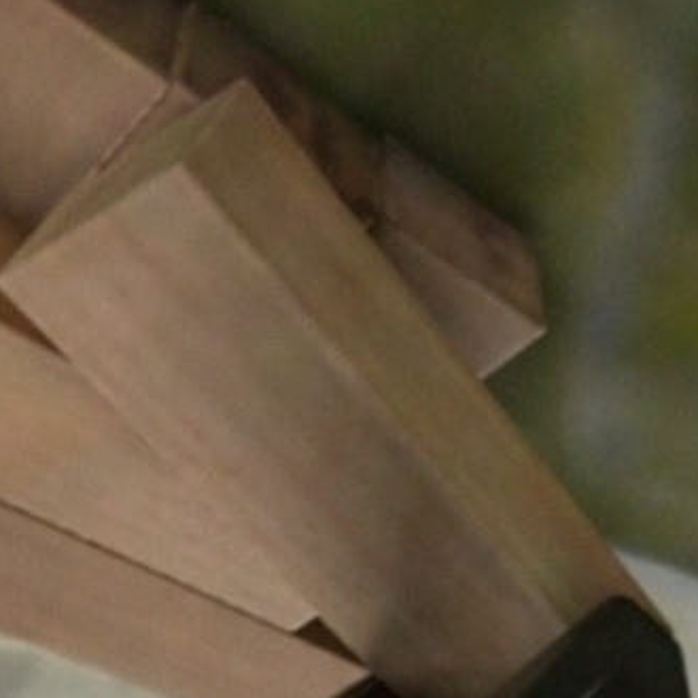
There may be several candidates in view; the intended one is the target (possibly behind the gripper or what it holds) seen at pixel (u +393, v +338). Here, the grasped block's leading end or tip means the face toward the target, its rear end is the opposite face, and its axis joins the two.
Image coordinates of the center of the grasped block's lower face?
(395, 428)

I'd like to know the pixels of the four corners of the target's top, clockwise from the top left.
(237, 345), (386, 211), (551, 331), (400, 443)

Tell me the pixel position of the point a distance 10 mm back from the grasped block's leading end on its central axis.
(368, 495)

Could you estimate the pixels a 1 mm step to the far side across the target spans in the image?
6.5

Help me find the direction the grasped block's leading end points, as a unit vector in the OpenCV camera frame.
[0.25, -0.67, 0.70]

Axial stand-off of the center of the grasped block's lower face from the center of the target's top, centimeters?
1.57 cm

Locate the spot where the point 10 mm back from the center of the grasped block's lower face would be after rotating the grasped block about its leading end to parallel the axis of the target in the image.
(396, 504)

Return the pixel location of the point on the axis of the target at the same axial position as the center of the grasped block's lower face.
(394, 443)

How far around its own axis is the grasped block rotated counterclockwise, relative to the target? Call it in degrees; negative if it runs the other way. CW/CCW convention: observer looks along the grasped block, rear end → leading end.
-10

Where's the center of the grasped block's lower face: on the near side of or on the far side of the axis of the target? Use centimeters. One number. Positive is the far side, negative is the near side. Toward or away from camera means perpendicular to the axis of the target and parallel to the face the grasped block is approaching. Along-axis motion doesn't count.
-0.23

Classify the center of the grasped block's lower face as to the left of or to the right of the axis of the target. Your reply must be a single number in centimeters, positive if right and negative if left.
0.02

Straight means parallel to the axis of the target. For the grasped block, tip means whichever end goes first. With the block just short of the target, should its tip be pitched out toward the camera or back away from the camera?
Out toward the camera

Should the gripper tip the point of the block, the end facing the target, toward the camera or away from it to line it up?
Toward the camera

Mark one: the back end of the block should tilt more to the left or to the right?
right

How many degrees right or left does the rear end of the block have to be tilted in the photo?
15° right.

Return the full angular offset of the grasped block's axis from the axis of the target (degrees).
16
